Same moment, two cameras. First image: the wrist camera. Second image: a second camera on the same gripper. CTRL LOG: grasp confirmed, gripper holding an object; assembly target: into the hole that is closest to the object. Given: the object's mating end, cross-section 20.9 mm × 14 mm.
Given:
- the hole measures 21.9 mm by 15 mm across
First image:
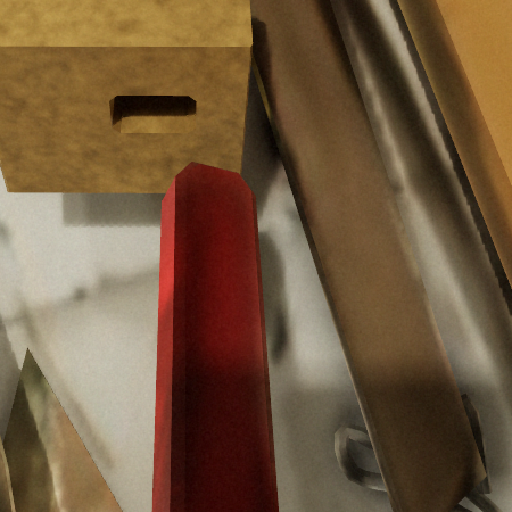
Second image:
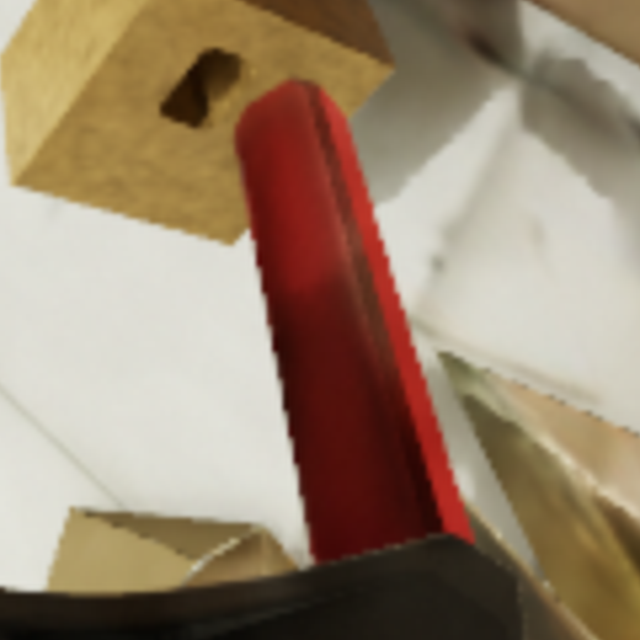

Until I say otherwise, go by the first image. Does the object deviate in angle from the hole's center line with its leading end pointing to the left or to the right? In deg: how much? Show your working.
Leading end at [208, 179]
50 mm back along its center line: [210, 366]
If it were straight, that would be at [211, 376]
The difference has a component of 2.4 px to the left
At about 4.83 px/mm, that's 2.4 / 4.83 = 0.5 mm
Its rear end leans asin(0.5 / 50) = 1° that way, so its leading end points to the right
Answer: Right, 1°
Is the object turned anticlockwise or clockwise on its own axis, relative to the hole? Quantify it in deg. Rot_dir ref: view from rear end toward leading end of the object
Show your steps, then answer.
Across its leading end, its midline runs from [181, 172] to [235, 186]
Matched to the hole, that would run from [179, 179] to [237, 179]
So it's rolled about 20° clockwise
Answer: Clockwise, 20°
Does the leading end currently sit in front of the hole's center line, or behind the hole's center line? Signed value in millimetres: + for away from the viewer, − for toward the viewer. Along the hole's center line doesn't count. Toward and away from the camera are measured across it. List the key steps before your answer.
The first image: leading end at [208, 179], hole at [153, 114]
The second image: leading end at [284, 105], hole at [209, 90]
Let g be the gap along the axis, d the offset away from the first image's camera, and s the offset to the right in the first image
s ≈ 14.0 mm
In the first image it looks 15.6 mm out along the axis: 0.77 g + 0.64 d - 0.03 s = 15.6
In the second image it looks 13.9 mm across the axis (right is positive): 0.7 d + 0.71 s = 13.9
Solving: g = 16.1 mm, d = 5.7 mm
Answer: 5.7
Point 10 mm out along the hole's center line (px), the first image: [152, 145]
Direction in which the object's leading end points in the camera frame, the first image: [0.00, -0.69, 0.72]
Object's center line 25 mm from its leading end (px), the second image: [304, 192]
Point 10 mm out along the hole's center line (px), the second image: [218, 122]
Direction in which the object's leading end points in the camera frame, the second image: [-0.17, -0.69, 0.70]
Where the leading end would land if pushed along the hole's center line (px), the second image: [267, 54]
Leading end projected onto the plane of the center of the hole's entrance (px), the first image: [207, 129]
